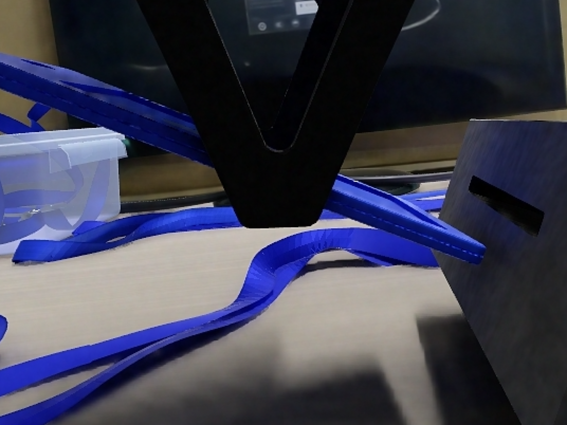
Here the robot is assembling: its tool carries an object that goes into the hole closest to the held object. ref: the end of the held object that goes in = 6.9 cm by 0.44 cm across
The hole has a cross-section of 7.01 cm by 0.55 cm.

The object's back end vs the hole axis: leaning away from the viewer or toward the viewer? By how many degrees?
Toward, 10°

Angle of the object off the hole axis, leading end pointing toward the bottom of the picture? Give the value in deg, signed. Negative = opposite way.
4

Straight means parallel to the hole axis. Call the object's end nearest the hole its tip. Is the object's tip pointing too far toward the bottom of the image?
Yes

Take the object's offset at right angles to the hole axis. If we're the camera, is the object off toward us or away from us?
away from us

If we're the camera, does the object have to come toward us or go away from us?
toward us

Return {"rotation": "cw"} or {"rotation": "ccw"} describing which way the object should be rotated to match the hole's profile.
{"rotation": "cw"}

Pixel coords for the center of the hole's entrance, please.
(496, 199)

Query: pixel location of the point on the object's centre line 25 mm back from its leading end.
(355, 195)

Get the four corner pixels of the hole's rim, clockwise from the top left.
(472, 175), (545, 212), (536, 239), (467, 191)

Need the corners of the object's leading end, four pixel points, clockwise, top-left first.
(409, 201), (491, 249), (484, 268), (404, 213)

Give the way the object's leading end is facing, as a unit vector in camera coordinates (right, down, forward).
[0.90, 0.37, 0.23]

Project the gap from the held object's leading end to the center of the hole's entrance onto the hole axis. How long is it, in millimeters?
10.6 mm

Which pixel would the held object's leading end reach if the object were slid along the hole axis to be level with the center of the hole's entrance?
(475, 238)

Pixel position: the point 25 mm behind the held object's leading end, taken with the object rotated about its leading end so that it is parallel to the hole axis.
(351, 201)
